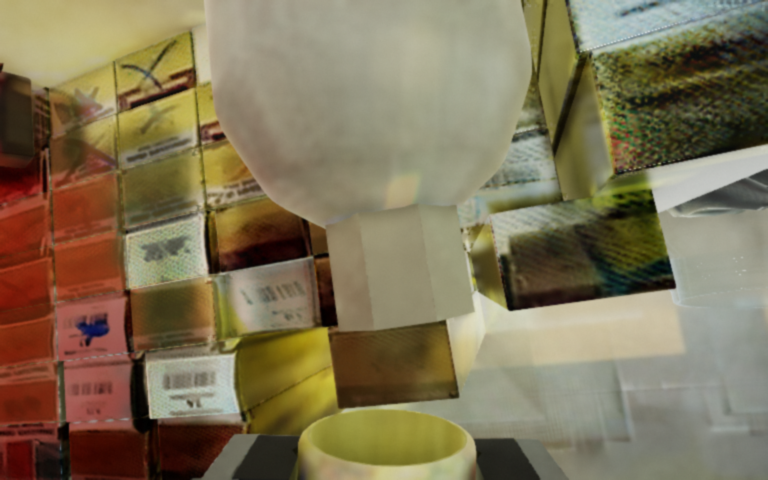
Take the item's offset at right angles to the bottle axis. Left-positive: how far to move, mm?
-7.2 mm
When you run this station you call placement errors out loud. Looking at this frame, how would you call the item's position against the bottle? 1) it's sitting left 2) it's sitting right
1
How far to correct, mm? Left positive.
-7.2 mm
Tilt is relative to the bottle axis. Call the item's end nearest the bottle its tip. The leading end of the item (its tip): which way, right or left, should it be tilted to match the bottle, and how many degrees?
Left, 10°
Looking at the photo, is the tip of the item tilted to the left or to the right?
To the right.
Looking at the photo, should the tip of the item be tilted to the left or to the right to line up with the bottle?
To the left.
